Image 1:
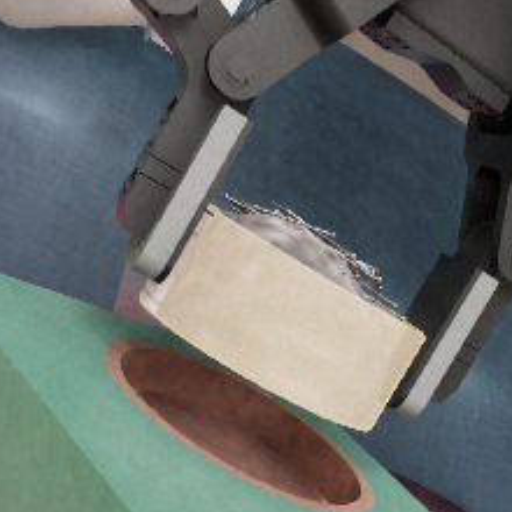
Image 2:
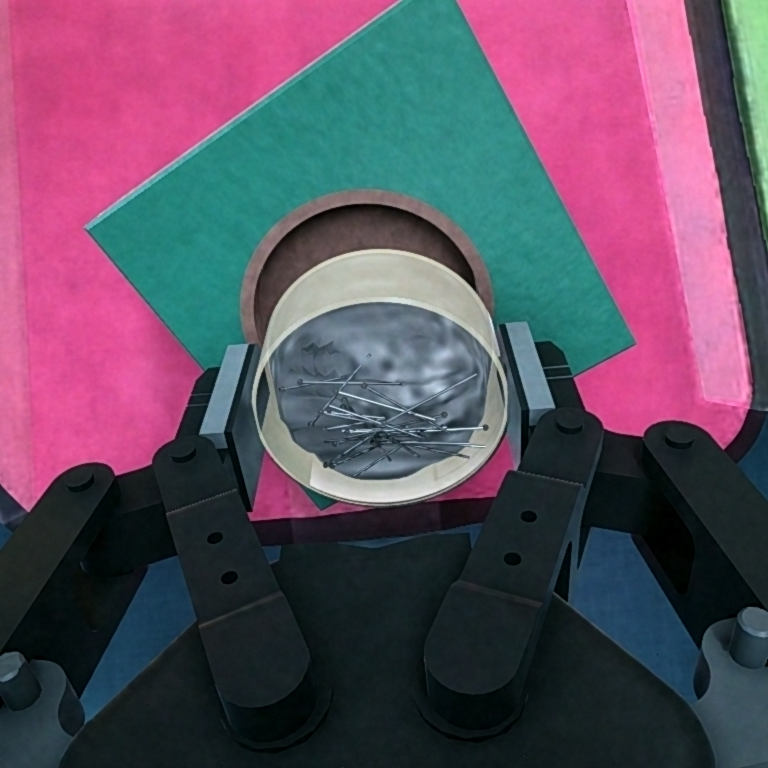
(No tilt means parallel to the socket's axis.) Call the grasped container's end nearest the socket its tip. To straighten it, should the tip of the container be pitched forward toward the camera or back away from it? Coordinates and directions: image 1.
The tip should be pitched back away from the camera.

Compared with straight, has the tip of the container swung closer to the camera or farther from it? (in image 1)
closer

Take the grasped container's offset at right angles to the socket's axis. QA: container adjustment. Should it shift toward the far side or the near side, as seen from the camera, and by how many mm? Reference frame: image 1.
Near side, 4.5 mm

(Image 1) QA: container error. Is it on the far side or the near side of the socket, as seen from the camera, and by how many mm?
Far side, 4.5 mm

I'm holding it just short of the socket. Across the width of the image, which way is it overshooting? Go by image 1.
To the left.
